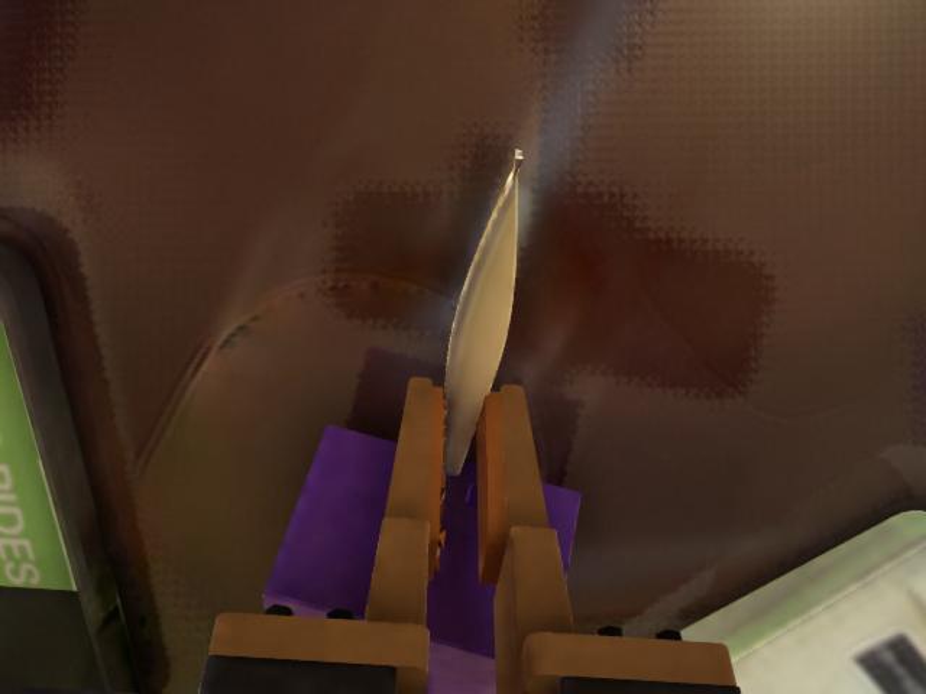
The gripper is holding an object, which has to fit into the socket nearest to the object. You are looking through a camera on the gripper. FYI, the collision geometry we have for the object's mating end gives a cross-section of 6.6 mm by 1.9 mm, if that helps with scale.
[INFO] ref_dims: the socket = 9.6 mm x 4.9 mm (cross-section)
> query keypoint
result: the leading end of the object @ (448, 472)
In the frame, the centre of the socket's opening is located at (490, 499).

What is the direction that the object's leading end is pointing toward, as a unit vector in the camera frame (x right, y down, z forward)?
[-0.17, 0.80, 0.58]

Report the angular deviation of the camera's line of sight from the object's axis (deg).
47°

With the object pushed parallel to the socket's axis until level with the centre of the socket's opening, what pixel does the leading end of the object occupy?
(446, 479)

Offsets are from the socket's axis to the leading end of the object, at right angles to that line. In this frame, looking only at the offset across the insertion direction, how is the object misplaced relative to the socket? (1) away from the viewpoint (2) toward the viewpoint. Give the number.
1

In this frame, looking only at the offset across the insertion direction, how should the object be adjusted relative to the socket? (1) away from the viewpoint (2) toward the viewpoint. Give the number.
2

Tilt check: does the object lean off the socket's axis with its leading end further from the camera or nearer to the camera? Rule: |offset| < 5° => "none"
Nearer

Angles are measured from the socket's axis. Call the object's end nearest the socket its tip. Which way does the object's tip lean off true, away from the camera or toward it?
Toward

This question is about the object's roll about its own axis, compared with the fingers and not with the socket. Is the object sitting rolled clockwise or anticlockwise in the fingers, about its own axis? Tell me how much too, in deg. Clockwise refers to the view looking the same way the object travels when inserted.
Clockwise, 2°
